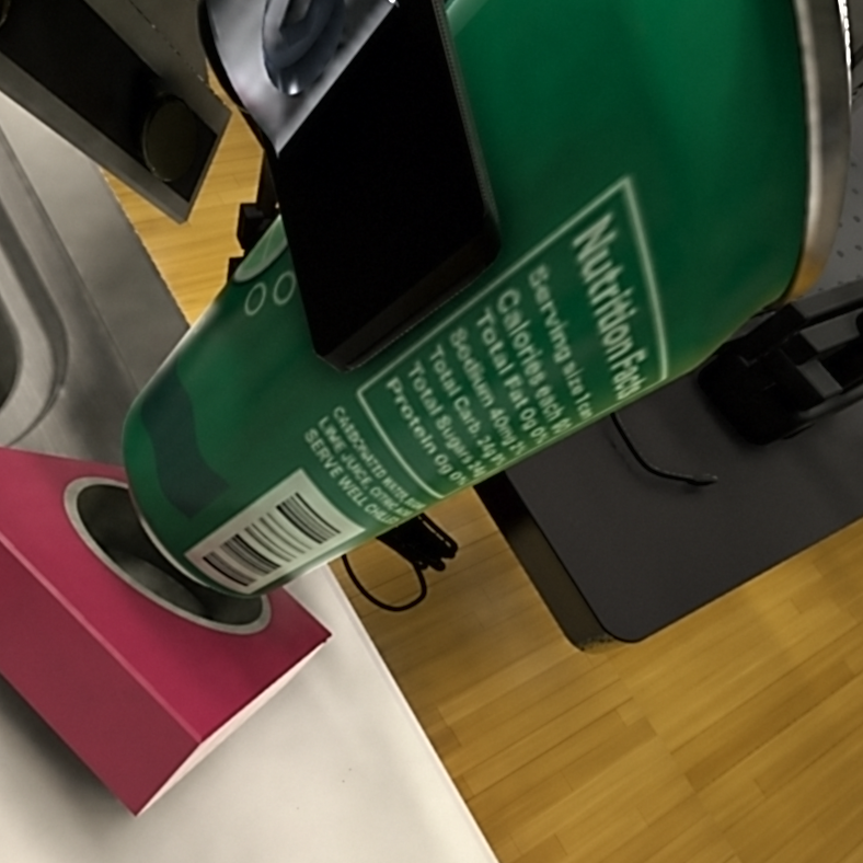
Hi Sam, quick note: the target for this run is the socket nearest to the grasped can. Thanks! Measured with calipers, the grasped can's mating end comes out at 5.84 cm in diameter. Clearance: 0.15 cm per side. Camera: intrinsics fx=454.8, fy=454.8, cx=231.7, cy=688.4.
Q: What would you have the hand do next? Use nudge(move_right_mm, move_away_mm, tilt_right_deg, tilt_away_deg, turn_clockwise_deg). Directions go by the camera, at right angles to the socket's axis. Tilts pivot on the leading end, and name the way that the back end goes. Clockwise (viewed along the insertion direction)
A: nudge(0.9, 0.3, -15, 21, 0)
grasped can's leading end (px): (200, 509)
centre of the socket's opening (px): (178, 551)
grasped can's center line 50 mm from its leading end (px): (357, 381)
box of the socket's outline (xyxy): [76, 484, 262, 625]
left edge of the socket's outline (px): (84, 487)
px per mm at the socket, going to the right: 3.5
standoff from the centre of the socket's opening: 14 mm
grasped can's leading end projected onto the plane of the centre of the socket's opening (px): (175, 550)
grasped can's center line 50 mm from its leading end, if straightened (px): (318, 317)
